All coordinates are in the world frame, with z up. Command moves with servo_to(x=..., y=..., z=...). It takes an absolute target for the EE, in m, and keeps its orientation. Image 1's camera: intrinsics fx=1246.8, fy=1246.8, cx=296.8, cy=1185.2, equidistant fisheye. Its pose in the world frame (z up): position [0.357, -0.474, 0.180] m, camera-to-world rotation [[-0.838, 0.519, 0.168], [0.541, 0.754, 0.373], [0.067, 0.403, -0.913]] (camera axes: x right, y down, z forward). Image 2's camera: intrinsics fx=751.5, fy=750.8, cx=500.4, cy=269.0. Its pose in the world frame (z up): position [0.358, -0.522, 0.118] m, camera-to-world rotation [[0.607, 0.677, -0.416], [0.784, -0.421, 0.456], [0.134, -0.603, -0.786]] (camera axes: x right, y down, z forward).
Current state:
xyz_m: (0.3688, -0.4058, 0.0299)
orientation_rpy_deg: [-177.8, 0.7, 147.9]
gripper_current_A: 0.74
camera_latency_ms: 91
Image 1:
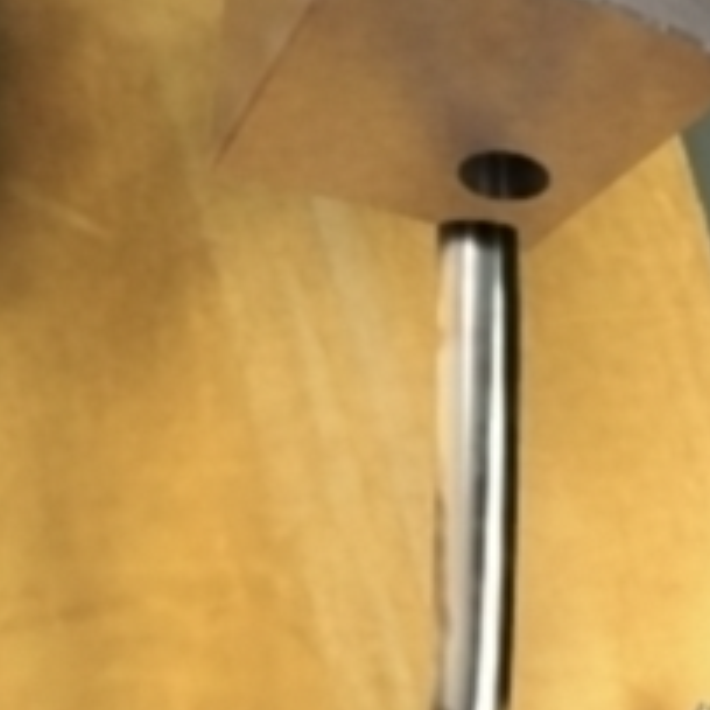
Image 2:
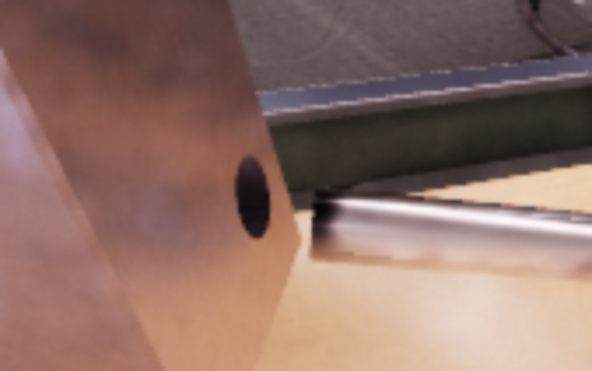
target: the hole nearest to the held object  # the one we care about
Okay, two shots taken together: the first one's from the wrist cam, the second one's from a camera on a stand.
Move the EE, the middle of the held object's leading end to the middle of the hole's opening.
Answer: servo_to(x=0.3635, y=-0.4094, z=0.0311)

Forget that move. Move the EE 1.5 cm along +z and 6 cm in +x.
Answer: servo_to(x=0.4288, y=-0.4058, z=0.0449)
